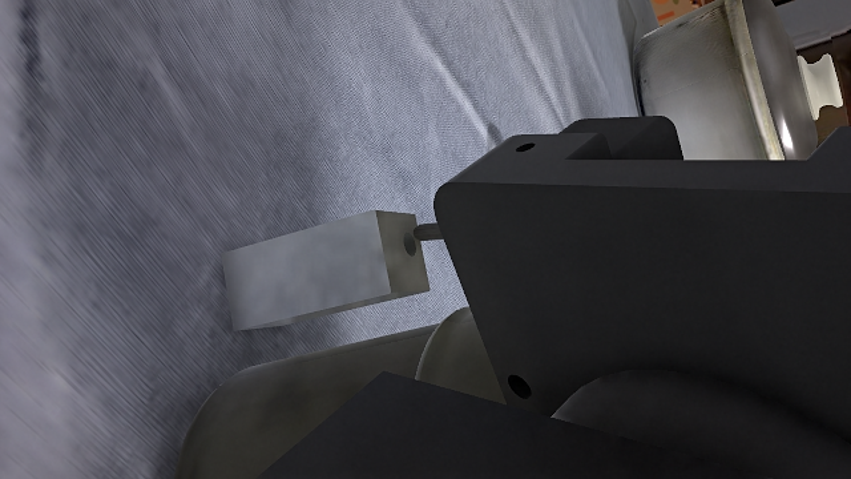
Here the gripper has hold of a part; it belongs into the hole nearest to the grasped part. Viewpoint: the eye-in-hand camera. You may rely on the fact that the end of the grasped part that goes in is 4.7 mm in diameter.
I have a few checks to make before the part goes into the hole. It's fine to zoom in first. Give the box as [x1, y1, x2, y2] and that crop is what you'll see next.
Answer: [340, 170, 480, 310]
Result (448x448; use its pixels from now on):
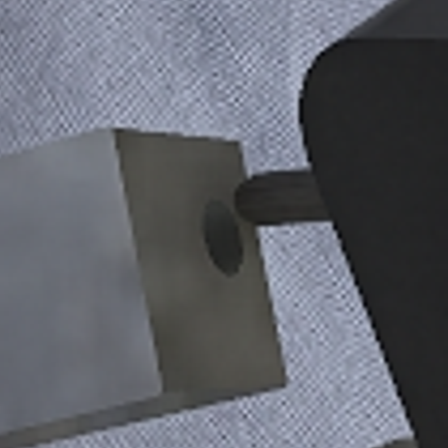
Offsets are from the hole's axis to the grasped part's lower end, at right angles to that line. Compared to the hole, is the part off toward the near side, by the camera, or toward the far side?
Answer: Toward the far side, 3.4 mm.
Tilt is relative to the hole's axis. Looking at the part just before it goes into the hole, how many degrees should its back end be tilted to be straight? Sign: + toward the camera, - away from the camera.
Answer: -9°
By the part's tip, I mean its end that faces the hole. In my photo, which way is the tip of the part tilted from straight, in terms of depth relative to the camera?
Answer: Away from the camera
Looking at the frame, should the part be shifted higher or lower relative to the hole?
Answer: Lower
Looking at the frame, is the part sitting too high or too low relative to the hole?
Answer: Too high
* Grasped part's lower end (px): [244, 201]
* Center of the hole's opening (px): [222, 237]
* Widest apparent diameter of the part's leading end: 55 px
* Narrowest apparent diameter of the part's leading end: 31 px
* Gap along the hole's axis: 1.0 mm
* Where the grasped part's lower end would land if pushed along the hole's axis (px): [233, 204]
